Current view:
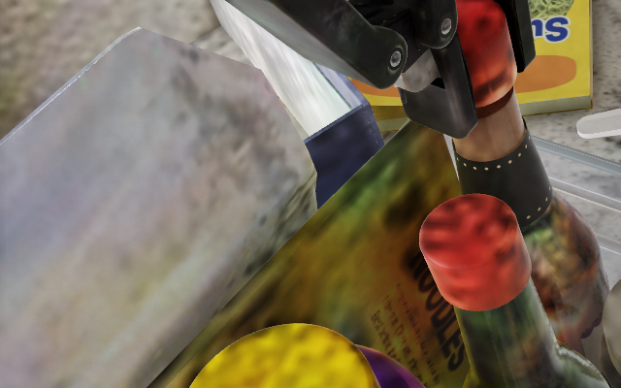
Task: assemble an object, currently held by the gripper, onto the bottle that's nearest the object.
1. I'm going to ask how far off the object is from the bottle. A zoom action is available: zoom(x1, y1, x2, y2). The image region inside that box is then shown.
zoom(390, 0, 570, 180)
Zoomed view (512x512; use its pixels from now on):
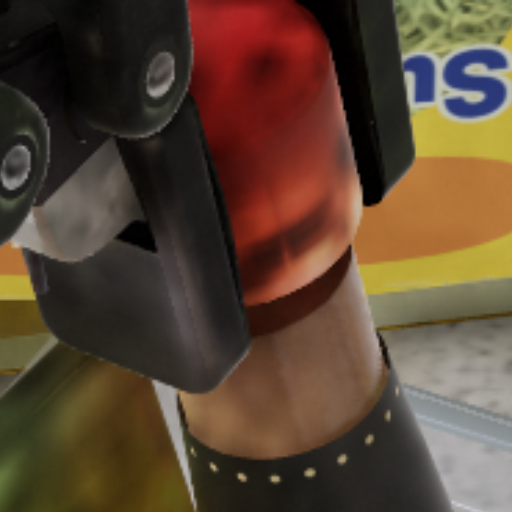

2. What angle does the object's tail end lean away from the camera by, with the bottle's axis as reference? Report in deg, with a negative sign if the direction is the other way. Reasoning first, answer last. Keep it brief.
Lower end at (233, 218)
20 mm back along its center line: (201, 69)
If it were straight, that would be at (187, 67)
The difference has a component of 5.3 px nearer to the camera
At about 6.53 px/mm, that's 5.3 / 6.53 = 0.8 mm
Its tail end leans asin(0.8 / 20) = 2° that way, so its lower end points further from the camera
Answer: -2

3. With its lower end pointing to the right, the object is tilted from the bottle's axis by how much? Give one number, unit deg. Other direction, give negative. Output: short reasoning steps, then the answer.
Lower end at (233, 218)
20 mm back along its center line: (201, 69)
If it were straight, that would be at (187, 67)
The difference has a component of 12.4 px to the right
At about 10.62 px/mm, that's 12.4 / 10.62 = 1.2 mm
Its tail end leans asin(1.2 / 20) = 3° that way, so its lower end points to the left
Answer: -3
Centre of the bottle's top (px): (247, 265)
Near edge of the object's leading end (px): (258, 305)
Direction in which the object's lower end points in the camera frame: [0.25, 0.64, 0.73]
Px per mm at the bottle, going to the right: 10.0

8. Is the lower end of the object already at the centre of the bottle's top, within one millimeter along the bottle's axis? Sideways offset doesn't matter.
No
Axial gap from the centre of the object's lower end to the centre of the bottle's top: 6.4 mm
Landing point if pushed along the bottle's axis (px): (246, 263)
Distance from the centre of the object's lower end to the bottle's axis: 0.3 mm
